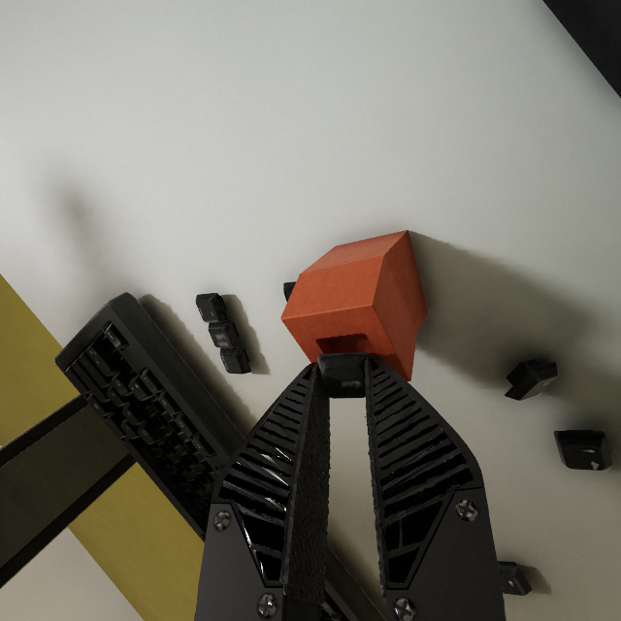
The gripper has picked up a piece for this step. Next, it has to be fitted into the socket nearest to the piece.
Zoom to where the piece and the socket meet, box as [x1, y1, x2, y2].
[290, 290, 430, 430]
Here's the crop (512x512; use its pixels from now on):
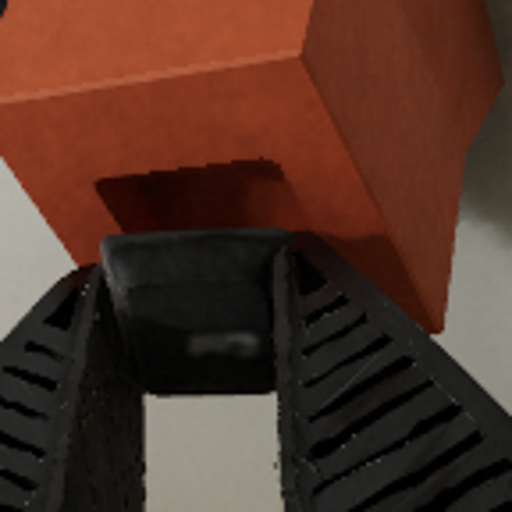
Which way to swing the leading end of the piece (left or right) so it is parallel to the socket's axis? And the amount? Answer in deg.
Right, 5°
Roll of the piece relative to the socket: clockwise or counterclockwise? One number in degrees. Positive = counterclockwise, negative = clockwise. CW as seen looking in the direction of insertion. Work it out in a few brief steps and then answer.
Across its leading end, its midline runs from (159, 271) to (261, 267)
Matched to the socket, that would run from (163, 280) to (258, 258)
So it's rolled about 14° clockwise
So: -14
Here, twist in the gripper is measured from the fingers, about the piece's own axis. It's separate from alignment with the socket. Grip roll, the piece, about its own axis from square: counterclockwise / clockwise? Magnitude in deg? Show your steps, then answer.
Across its leading end, its midline runs from (159, 271) to (261, 267)
Square in the fingers, that would run from (161, 277) to (259, 261)
So it's rolled about 9° clockwise
So: Clockwise, 9°
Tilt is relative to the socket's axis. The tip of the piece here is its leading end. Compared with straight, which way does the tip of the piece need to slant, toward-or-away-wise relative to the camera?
Toward the camera
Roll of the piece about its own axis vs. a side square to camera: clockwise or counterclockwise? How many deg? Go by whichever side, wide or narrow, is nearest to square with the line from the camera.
Counterclockwise, 13°
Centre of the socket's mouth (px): (219, 235)
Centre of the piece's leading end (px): (210, 269)
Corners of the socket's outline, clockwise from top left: (88, 179), (275, 156), (348, 290), (170, 304)
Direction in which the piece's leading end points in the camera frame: [0.16, -0.53, 0.83]
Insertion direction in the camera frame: [0.26, -0.70, 0.66]
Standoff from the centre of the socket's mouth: 4.0 mm
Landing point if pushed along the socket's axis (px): (218, 238)
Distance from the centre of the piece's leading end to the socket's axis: 0.5 mm
